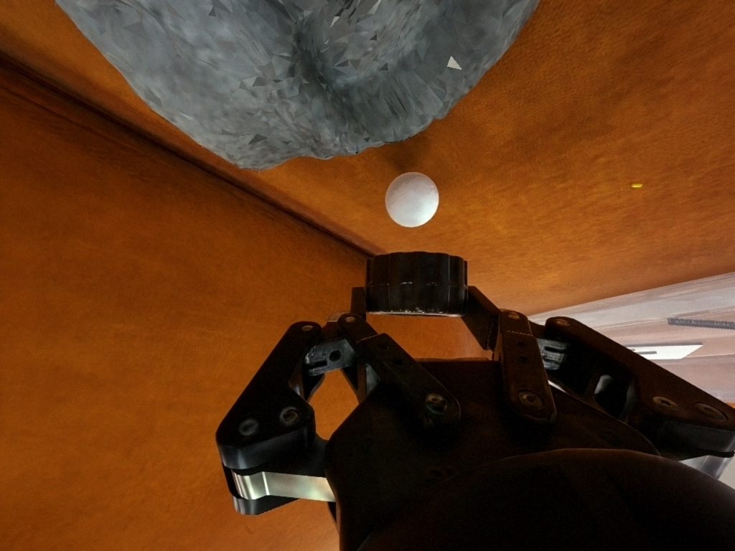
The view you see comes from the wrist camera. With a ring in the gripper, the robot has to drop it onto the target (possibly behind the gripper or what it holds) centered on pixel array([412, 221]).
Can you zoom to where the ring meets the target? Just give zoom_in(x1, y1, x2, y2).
zoom_in(330, 170, 520, 360)
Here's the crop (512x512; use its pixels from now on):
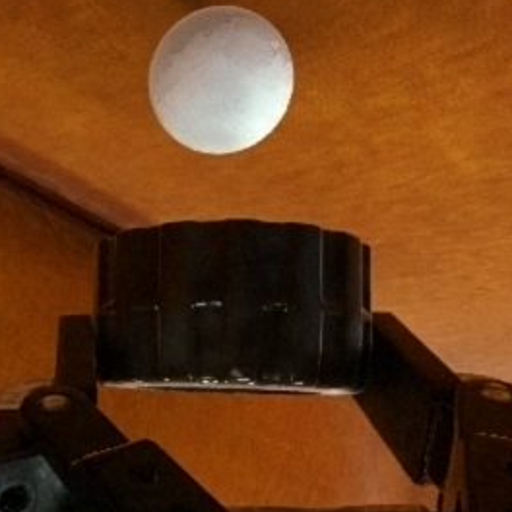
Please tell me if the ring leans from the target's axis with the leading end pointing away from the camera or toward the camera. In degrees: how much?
15 degrees toward
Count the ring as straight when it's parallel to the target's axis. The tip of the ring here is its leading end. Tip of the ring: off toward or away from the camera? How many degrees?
Toward, 15°
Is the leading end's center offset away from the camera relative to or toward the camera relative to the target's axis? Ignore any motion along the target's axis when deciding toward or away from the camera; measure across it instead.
Toward
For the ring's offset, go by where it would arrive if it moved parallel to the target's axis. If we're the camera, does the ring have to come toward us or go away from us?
away from us
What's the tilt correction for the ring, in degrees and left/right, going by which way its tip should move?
4° left
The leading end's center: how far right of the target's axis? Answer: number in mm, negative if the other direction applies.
-1
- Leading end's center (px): [227, 251]
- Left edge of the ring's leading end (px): [95, 252]
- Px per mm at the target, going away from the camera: 2.4
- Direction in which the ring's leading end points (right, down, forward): [0.04, -0.98, 0.17]
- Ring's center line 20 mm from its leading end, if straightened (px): [232, 332]
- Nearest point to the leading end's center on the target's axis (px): [230, 256]
